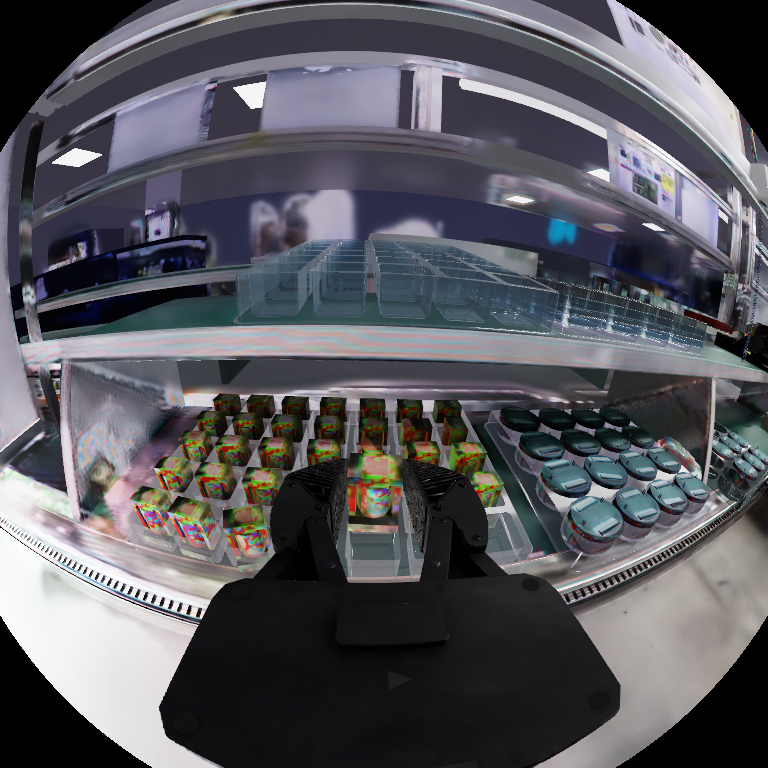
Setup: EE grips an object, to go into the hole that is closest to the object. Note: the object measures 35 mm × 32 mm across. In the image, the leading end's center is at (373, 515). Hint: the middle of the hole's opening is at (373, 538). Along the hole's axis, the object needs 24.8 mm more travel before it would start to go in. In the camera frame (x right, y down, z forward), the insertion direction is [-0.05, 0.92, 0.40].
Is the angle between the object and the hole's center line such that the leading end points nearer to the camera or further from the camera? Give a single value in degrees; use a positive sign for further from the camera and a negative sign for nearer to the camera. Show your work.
Leading end at (373, 515)
50 mm back along its center line: (375, 467)
If it were straight, that would be at (375, 460)
The difference has a component of 7.1 px nearer to the camera
At about 1.02 px/mm, that's 7.1 / 1.02 = 7.0 mm
Its top leans asin(7.0 / 50) = 8° that way, so its leading end points further from the camera
Answer: 8
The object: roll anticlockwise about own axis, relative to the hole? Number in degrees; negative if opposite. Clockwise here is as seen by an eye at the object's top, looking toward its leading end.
-2
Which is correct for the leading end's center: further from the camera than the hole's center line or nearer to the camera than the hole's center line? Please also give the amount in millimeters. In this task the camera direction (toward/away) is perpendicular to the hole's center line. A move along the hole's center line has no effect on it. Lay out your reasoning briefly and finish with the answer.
Leading end at (373, 515), hole at (373, 538)
Gap along the axis ≈ 24.8 mm
Pushed straight in, it lands at (372, 536)
Its miss has a component of 2.2 px further from the camera
Scale that way ≈ 1.0 px/mm
Offset = 2.2 / 1.0 = 2.2 mm
Answer: further, 2.2 mm
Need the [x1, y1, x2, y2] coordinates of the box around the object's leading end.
[353, 497, 391, 533]
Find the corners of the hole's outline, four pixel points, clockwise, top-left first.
(347, 518), (398, 519), (402, 559), (344, 559)
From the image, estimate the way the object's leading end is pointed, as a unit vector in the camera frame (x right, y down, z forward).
[-0.05, 0.85, 0.52]
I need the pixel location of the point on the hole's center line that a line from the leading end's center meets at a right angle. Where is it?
(374, 517)
